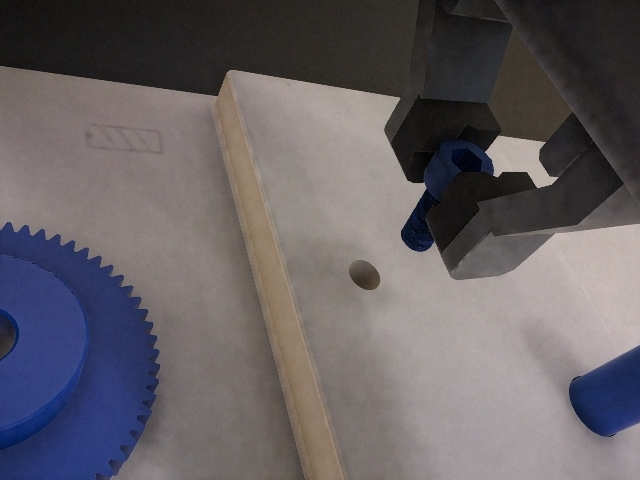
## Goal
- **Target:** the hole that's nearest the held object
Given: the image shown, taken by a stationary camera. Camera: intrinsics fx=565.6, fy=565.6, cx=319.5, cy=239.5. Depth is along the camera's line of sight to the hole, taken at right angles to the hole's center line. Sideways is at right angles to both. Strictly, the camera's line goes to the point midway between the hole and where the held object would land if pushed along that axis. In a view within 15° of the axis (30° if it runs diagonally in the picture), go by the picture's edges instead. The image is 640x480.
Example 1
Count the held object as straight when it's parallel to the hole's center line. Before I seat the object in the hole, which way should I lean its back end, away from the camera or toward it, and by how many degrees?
Away from the camera, by 8 degrees.

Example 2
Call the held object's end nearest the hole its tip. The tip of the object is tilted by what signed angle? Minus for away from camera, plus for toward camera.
-8°

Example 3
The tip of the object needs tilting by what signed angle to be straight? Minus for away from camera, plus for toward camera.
+8°

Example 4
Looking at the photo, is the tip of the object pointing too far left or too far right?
It's pointing too far right.

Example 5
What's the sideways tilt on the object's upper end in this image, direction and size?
Left, 6°

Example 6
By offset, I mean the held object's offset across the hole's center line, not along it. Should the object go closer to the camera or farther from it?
Closer

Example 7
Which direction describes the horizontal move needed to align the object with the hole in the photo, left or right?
Left

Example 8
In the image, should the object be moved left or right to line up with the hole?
Left

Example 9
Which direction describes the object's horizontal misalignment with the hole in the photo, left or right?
Right
